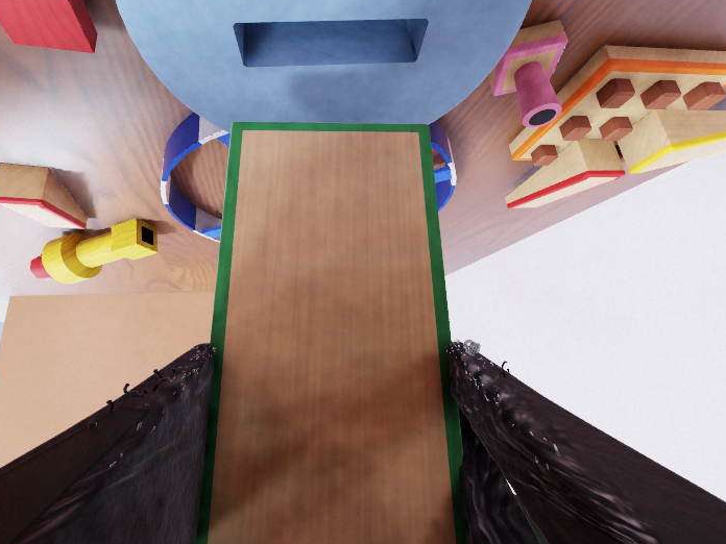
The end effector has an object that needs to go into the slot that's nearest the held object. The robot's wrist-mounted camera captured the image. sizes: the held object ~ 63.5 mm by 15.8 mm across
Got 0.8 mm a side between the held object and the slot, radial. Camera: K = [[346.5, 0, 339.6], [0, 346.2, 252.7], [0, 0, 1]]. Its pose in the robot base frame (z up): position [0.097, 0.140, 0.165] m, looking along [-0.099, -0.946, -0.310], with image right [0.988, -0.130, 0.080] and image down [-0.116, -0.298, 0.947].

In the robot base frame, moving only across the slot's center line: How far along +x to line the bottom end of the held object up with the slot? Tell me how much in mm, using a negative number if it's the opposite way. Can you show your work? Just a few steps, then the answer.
Move right ≈ 3.2 mm, along [1.00, -0.08, 0.00]
Move to the far side ≈ -6.4 mm, along [-0.08, -1.00, 0.00]
x: 3.2 × 1.0 + -6.4 × -0.08 = 3.7 mm
Final answer: 3.7
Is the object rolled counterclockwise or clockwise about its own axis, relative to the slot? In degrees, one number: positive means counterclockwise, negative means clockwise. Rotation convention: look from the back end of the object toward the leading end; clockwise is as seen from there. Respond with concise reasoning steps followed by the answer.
Across its leading end, its midline runs from (237, 134) to (423, 136)
Matched to the slot, that would run from (236, 134) to (423, 137)
So it's rolled about 0°
Final answer: 0
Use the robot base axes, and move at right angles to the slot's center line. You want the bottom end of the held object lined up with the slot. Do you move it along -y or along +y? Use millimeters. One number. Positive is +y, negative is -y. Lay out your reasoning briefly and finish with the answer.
Move right ≈ 3.2 mm, along [1.00, -0.08, 0.00]
Move to the far side ≈ -6.4 mm, along [-0.08, -1.00, 0.00]
y: 3.2 × -0.08 + -6.4 × -1.0 = 6.1 mm
Final answer: 6.1
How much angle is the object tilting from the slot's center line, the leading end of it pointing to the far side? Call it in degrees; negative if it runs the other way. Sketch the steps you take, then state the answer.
Leading end at (331, 135)
50 mm back along its center line: (331, 279)
If it were straight, that would be at (343, 278)
The difference has a component of 0.5 px to the far side
At about 0.82 px/mm, that's 0.5 / 0.82 = 0.6 mm
Its back end leans asin(0.6 / 50) = 1° that way, so its leading end points to the near side
Final answer: -1
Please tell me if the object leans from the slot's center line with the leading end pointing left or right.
right
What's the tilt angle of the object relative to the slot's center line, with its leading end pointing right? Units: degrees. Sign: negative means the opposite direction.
4
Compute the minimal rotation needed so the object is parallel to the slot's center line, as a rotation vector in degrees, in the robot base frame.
[0, 4, 0]
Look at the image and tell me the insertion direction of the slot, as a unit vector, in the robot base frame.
[0.00, 0.00, -1.00]
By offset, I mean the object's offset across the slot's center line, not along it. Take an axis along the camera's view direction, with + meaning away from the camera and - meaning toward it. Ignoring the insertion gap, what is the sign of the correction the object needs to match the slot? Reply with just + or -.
-
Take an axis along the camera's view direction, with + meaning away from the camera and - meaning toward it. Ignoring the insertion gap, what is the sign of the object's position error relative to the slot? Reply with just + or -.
+
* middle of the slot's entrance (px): (332, 44)
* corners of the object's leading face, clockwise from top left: (230, 119), (430, 121), (417, 150), (242, 148)
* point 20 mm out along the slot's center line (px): (336, 89)
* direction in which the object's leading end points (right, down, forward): [-0.01, -0.95, 0.30]
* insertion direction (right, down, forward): [-0.08, -0.95, 0.31]
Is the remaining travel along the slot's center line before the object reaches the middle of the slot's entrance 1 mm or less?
no
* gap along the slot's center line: 33.3 mm
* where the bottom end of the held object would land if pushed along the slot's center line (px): (324, 60)
